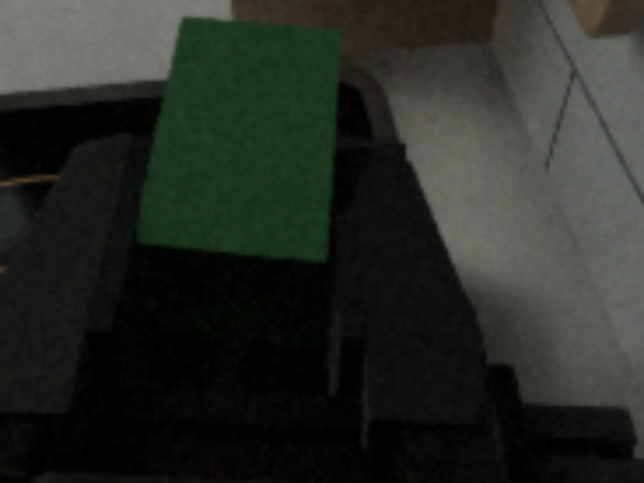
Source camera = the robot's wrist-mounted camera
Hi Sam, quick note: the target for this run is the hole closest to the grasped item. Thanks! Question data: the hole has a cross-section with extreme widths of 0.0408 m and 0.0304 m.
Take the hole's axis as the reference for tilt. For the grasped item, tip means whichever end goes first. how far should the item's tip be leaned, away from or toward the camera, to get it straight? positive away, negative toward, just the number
-13°
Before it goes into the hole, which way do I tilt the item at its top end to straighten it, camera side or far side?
Far side
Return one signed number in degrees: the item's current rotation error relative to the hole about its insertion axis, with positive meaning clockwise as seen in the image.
-3
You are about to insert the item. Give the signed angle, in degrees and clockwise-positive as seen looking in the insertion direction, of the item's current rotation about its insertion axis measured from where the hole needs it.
-3°
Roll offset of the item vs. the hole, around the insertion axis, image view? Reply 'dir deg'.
ccw 3
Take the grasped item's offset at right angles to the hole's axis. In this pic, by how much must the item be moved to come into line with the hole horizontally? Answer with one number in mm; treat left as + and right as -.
+2.1 mm
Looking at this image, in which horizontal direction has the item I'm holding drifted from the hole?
To the right.
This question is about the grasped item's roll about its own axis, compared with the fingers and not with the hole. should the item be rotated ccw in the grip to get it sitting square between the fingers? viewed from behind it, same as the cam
yes
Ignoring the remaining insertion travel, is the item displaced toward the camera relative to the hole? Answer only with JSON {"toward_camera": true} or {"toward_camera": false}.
{"toward_camera": false}
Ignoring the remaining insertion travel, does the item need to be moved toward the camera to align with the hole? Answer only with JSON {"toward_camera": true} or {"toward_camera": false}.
{"toward_camera": true}
